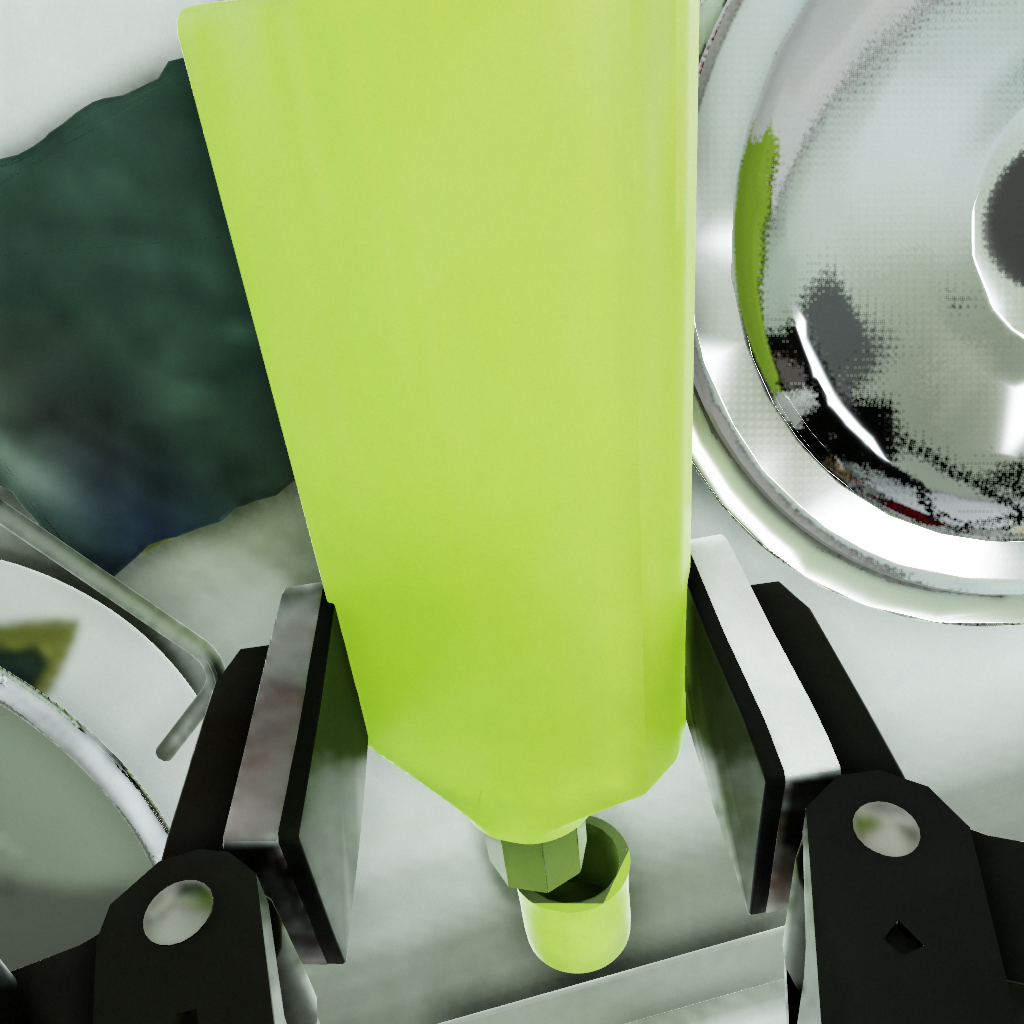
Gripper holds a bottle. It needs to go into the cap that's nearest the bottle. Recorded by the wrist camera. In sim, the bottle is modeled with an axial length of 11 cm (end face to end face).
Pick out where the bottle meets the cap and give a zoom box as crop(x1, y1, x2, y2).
crop(230, 424, 830, 1024)
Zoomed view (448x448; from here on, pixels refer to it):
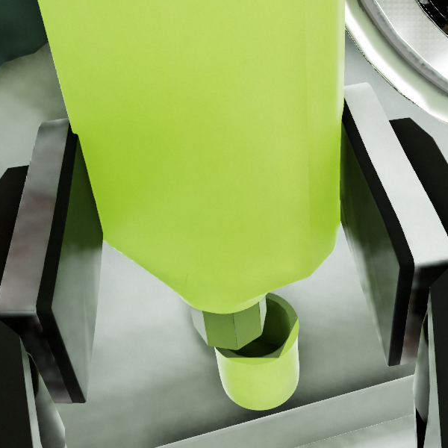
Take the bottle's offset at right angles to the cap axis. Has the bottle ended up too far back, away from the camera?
No
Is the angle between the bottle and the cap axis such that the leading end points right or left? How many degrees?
left, 1°
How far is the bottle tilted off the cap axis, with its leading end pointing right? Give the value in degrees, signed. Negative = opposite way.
-1
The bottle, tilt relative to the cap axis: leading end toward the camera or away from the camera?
away
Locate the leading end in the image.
[230, 317]
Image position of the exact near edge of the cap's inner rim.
[258, 357]
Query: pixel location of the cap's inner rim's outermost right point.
[290, 320]
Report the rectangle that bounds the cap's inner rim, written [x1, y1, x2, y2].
[217, 296, 290, 357]
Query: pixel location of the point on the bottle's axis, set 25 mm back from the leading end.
[218, 227]
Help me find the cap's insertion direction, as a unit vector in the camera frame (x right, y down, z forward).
[0.12, 0.87, 0.47]
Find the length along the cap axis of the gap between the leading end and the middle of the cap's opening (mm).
13.4 mm
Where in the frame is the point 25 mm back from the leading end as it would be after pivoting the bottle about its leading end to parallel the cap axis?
[215, 221]
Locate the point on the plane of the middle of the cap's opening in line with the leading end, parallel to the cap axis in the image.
[236, 362]
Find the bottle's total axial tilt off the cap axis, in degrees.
4°
